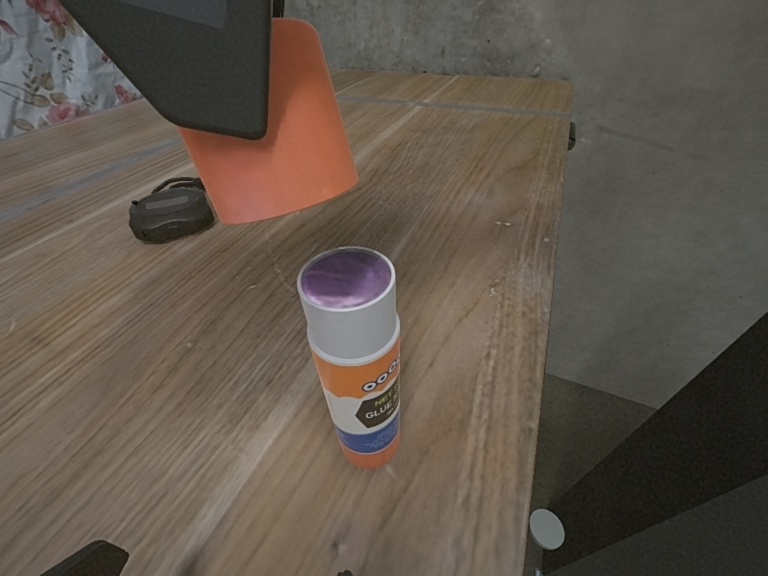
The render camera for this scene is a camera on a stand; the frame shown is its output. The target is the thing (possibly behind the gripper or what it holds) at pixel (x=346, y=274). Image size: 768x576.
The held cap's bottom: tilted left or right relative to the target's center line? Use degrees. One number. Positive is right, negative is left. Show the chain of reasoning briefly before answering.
Bottom at (291, 197)
10 mm back along its center line: (271, 143)
If it were straight, that would be at (278, 145)
The difference has a component of 7.8 px left
At about 5.82 px/mm, that's 7.8 / 5.82 = 1.3 mm
Its rear end leans asin(1.3 / 10) = 7° that way, so its bottom points right
Answer: +7
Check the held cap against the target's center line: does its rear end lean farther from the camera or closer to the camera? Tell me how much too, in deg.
16° farther
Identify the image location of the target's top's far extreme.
(339, 246)
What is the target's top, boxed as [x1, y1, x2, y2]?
[296, 245, 395, 310]
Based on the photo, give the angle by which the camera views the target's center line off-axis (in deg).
50
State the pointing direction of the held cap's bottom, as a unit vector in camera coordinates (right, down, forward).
[0.23, 0.85, 0.47]
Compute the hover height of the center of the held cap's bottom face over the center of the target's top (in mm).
23.2
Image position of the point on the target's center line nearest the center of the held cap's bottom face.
(333, 187)
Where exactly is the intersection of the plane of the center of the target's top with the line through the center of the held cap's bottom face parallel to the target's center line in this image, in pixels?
(312, 285)
